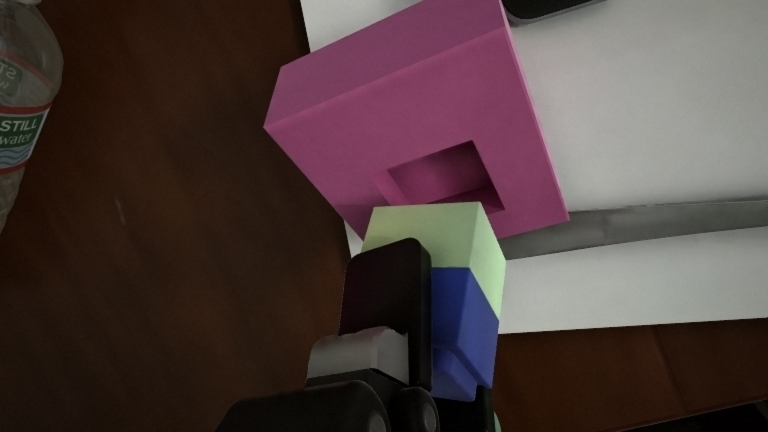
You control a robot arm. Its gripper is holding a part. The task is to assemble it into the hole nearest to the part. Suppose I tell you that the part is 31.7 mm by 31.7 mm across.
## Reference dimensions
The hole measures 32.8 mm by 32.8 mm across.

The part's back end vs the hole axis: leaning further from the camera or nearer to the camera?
further
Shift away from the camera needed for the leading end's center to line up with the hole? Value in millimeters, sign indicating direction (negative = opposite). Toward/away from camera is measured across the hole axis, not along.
-3.0
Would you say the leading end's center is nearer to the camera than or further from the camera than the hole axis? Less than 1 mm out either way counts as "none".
further
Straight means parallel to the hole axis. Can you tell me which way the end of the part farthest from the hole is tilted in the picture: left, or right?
Left
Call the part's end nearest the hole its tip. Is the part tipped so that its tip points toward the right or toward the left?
Its tip points toward the right.
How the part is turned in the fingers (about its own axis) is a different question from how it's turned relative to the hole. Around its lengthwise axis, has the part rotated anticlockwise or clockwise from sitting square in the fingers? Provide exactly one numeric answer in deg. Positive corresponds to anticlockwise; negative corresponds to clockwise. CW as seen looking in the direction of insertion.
-7
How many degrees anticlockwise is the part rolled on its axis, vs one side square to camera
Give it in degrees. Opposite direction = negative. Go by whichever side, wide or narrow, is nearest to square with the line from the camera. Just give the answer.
+24
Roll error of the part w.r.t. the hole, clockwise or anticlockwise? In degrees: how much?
clockwise, 4°
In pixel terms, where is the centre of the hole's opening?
[439, 193]
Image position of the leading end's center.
[441, 234]
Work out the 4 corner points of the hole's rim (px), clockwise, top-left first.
[368, 175], [472, 139], [505, 209], [412, 235]
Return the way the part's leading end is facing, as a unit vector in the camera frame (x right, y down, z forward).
[0.23, -0.83, 0.51]
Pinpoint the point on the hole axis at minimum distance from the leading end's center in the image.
[441, 228]
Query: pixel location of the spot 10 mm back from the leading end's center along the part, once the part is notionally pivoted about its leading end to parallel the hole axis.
[443, 262]
